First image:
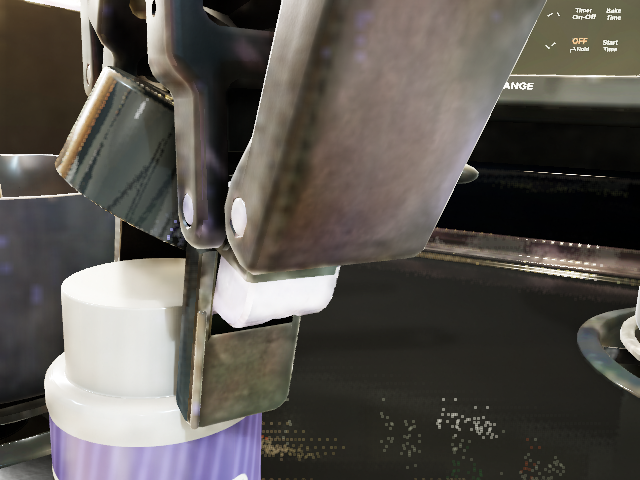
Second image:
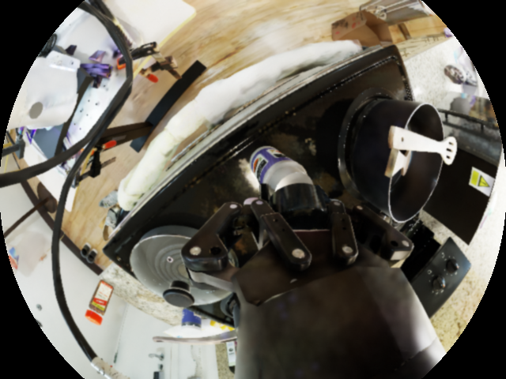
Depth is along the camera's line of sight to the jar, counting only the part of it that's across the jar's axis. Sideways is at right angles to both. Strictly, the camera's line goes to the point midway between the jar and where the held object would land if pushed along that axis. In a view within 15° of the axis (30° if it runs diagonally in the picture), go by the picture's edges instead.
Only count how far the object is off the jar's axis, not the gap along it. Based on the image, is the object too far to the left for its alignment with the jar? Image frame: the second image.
Yes

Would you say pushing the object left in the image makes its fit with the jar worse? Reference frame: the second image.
Yes

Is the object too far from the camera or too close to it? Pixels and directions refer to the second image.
Too close to the camera, by 3.5 mm.

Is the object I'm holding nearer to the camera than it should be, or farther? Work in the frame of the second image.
It's nearer than it should be.

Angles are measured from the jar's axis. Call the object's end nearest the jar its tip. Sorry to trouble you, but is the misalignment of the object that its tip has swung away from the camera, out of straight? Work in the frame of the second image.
No

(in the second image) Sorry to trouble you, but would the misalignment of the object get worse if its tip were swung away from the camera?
No

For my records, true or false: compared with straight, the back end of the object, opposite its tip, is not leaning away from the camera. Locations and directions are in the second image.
False

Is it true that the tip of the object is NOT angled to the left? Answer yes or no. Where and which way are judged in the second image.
yes
